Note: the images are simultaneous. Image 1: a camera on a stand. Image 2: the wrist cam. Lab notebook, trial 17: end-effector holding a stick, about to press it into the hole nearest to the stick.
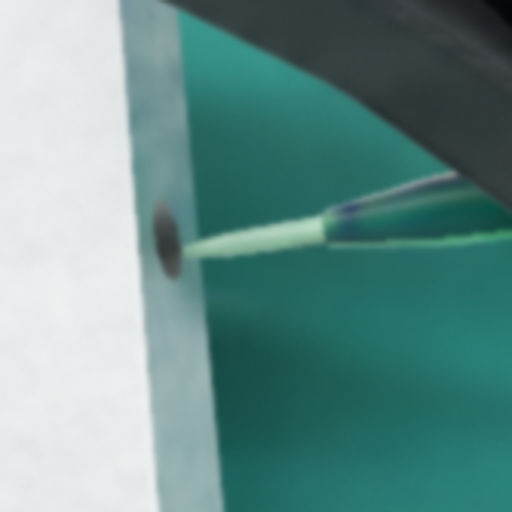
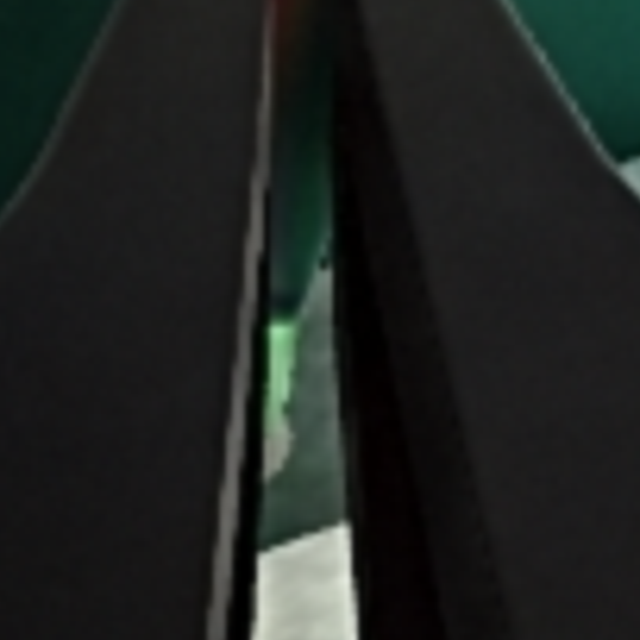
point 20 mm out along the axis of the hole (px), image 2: (238, 249)
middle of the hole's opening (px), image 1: (167, 239)
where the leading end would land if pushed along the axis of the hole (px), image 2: (266, 447)
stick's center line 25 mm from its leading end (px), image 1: (463, 206)
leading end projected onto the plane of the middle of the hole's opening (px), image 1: (163, 255)
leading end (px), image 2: (268, 429)
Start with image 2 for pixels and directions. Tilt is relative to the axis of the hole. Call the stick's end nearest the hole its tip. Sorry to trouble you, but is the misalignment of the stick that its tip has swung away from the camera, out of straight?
No
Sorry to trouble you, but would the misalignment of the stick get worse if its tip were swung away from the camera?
No
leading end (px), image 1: (185, 251)
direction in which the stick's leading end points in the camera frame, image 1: [-0.93, 0.18, 0.31]
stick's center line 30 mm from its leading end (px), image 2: (294, 106)
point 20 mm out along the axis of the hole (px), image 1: (380, 200)
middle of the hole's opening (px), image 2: (227, 437)
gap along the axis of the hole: 2.2 mm
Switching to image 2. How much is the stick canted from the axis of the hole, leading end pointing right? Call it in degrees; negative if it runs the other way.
0
